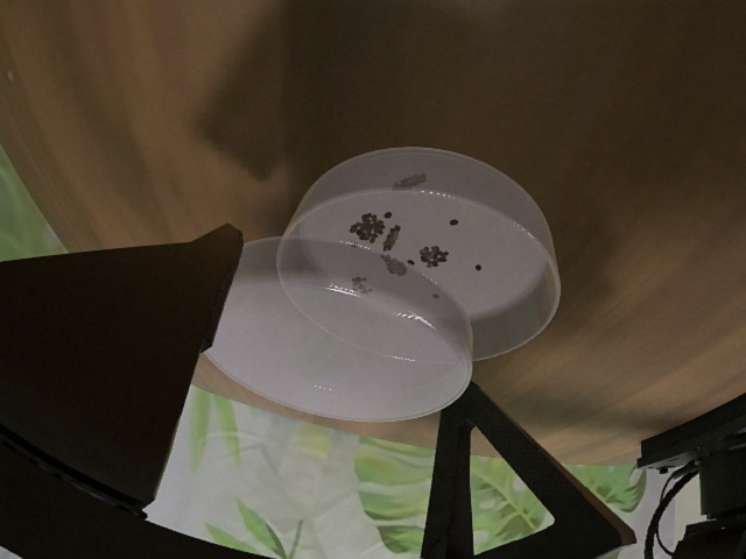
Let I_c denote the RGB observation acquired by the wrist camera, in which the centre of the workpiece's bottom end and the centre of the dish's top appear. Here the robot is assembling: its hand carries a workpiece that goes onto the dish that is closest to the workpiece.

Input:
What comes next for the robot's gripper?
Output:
Tilt the workpiece's rear end 2.6 degrees left and 4.9 degrees away from the camera, pivoting on its leading end. Move the workpiece 22.9 mm right and 17.3 mm toward the camera. Then guide it straight on.
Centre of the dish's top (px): [414, 302]
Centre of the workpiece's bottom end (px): [332, 337]
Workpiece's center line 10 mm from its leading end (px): [326, 363]
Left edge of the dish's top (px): [275, 270]
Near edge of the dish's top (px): [455, 194]
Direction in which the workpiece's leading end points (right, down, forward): [0.14, -0.75, 0.65]
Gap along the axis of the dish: 9.7 mm
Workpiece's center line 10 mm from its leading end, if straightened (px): [324, 364]
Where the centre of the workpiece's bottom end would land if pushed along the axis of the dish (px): [339, 313]
